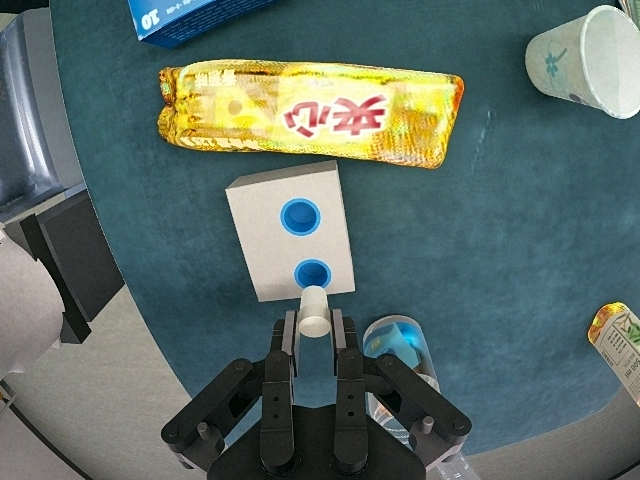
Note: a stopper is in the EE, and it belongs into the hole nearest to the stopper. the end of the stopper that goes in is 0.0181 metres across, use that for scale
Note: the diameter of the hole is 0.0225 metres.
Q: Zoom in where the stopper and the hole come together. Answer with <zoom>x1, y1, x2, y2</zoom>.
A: <zoom>280, 240, 390, 350</zoom>
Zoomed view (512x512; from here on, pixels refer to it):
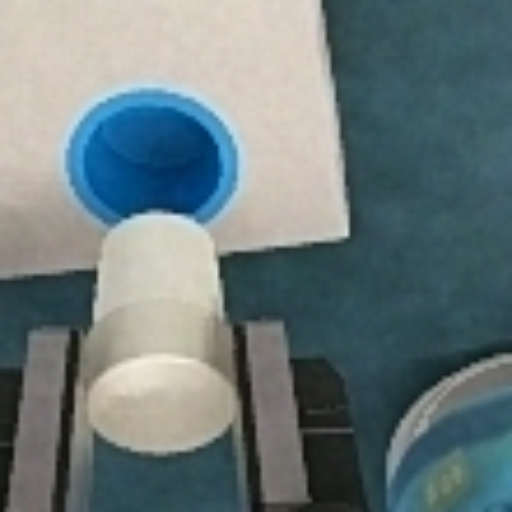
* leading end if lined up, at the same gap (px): [141, 259]

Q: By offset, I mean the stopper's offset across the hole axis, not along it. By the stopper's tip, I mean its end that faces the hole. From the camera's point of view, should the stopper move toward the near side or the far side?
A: Toward the far side.

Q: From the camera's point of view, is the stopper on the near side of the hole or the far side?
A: The near side.
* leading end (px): [157, 249]
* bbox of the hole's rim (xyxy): [83, 104, 221, 223]
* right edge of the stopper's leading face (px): [214, 252]
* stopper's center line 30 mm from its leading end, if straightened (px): [144, 380]
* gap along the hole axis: 26.3 mm
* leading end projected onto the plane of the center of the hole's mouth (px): [167, 156]
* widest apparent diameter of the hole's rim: 140 px
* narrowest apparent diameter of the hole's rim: 118 px

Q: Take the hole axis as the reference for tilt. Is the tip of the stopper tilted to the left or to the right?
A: The tip is tilted to the left.

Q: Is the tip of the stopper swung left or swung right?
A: It's swung left.

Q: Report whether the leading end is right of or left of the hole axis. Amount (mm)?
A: right, 2.3 mm
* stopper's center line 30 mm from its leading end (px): [161, 409]
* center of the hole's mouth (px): [152, 165]

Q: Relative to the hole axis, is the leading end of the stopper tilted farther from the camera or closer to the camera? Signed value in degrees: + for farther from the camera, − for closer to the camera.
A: -10
